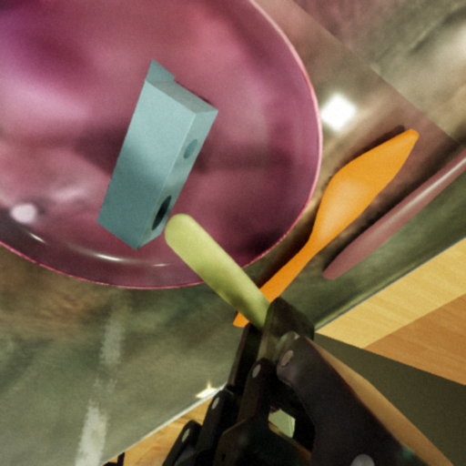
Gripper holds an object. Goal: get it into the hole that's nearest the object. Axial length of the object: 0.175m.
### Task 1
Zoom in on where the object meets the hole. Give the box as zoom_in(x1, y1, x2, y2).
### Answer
zoom_in(110, 150, 320, 360)
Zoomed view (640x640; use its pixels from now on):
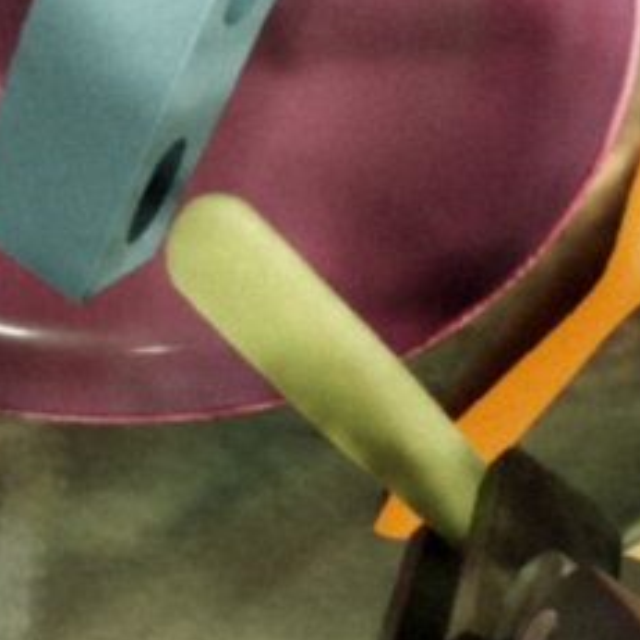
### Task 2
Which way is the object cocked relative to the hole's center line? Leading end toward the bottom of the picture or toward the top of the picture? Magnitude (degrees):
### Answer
10° up
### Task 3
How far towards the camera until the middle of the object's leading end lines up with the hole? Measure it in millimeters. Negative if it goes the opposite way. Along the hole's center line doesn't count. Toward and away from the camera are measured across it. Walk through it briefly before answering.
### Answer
Leading end at (179, 213), hole at (156, 192)
Gap along the axis ≈ 4.5 mm
Pushed straight in, it lands at (156, 197)
Its miss has a component of 3.7 px further from the camera
Scale that way ≈ 1.93 px/mm
Offset = 3.7 / 1.93 = 1.9 mm
=> 1.9
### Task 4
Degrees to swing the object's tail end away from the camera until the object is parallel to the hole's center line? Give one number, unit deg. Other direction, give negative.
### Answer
2
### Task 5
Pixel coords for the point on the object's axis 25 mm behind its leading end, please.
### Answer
(287, 325)
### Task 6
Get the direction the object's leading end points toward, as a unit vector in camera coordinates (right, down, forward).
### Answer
[-0.70, -0.69, 0.16]
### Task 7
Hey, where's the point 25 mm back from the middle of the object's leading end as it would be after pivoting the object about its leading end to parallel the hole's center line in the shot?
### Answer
(307, 304)
